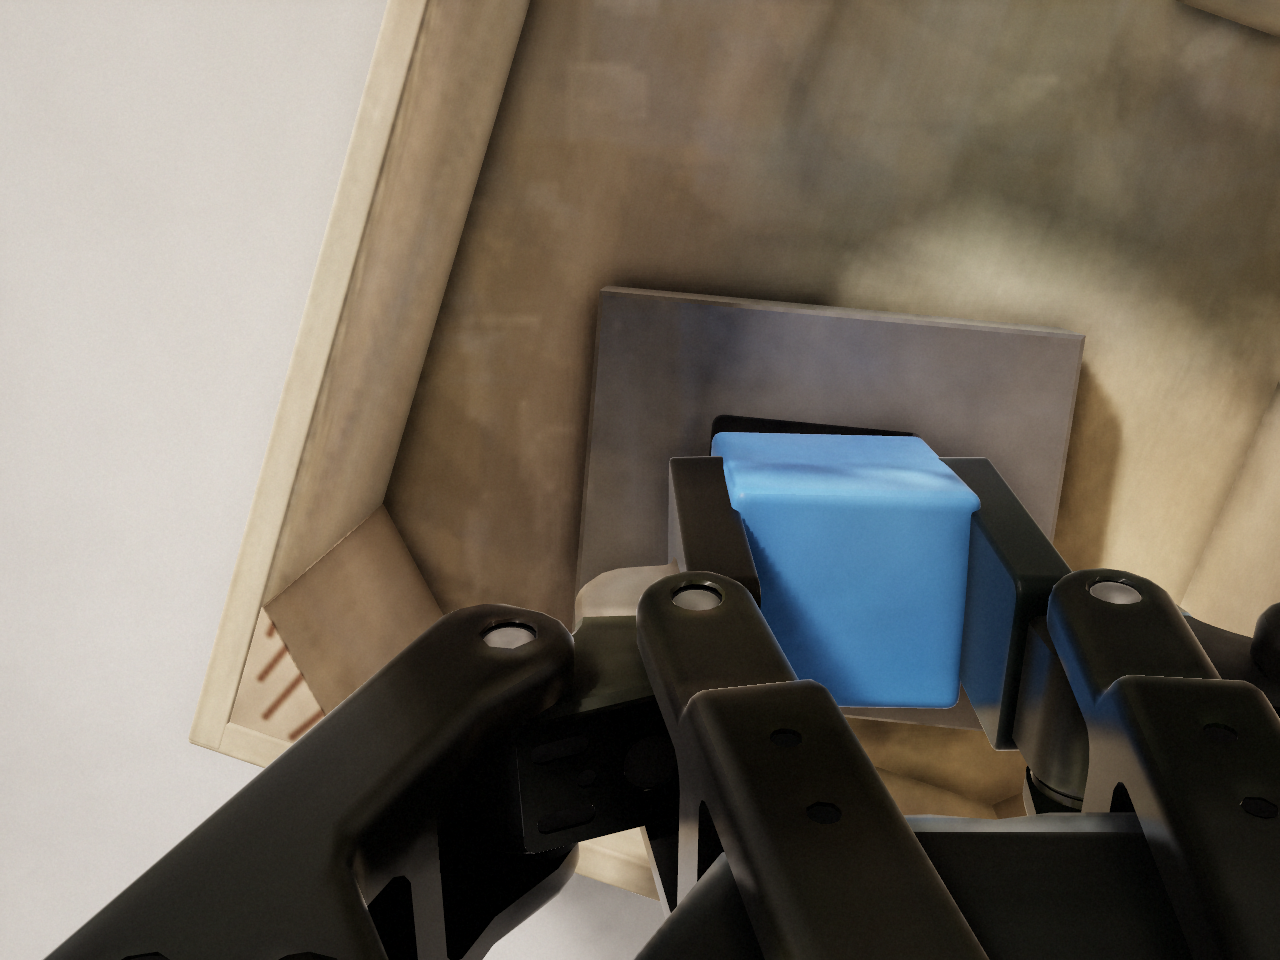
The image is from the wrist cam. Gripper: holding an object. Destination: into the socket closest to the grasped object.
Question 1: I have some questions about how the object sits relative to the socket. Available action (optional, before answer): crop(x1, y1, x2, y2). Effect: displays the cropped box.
crop(630, 300, 1010, 680)
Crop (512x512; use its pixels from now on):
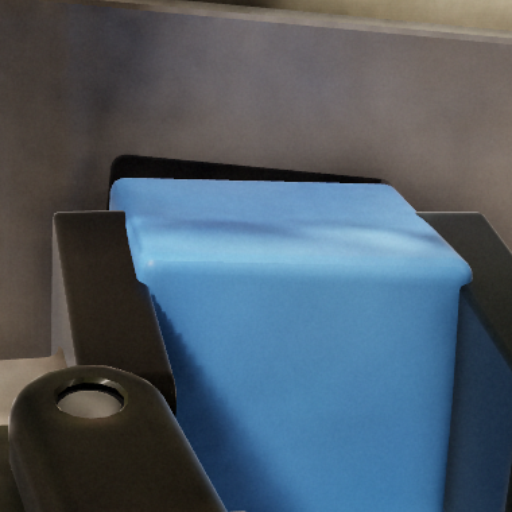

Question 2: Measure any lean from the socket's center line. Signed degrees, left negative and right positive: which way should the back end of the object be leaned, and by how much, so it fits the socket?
-5°

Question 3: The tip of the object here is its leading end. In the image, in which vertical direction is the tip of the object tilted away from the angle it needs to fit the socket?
Up

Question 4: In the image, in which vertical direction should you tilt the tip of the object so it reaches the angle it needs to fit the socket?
Down

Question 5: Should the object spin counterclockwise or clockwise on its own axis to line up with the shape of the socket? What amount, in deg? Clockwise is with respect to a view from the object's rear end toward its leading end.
3 deg clockwise

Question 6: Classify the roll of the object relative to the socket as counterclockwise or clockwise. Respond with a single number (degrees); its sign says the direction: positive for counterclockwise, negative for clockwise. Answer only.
3

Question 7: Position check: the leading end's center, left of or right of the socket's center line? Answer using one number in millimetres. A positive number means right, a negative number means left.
0

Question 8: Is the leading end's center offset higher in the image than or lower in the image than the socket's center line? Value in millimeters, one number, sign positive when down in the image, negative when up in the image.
0
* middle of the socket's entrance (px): (238, 297)
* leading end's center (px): (243, 306)
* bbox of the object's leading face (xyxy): [96, 174, 395, 432]
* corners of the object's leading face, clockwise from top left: (109, 174), (395, 181), (370, 432), (96, 428)
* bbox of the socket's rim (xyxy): [86, 153, 397, 438]
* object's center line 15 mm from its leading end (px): (268, 355)
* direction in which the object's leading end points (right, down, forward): [-0.04, -0.28, 0.96]
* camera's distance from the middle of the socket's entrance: 19.0 cm
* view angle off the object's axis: 21 deg
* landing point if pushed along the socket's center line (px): (239, 294)
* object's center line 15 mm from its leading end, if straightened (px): (254, 343)
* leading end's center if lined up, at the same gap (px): (242, 309)
